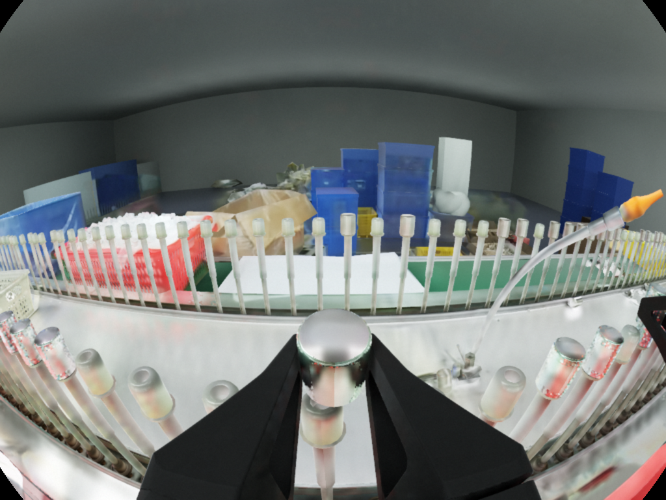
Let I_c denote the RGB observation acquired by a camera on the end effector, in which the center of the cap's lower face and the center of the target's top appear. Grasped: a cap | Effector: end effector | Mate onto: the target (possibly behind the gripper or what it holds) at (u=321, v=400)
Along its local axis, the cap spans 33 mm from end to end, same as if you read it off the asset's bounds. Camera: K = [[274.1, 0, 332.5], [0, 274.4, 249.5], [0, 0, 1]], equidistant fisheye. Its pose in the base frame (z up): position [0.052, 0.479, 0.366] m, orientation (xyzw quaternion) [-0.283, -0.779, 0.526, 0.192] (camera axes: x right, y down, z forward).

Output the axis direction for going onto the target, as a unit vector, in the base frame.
[0.00, 0.00, -1.00]

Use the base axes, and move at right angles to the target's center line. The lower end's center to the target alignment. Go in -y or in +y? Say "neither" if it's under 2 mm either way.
-y

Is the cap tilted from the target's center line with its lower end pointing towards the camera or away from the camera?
Away

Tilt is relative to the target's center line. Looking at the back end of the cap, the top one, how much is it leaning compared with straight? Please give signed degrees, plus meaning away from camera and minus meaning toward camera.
-12°

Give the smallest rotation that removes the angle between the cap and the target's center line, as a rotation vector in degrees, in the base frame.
[9, -8, 0]
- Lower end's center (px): x=333, y=380
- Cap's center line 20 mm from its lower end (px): x=333, y=354
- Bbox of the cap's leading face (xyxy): [303, 355, 363, 407]
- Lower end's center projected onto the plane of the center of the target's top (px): x=333, y=401
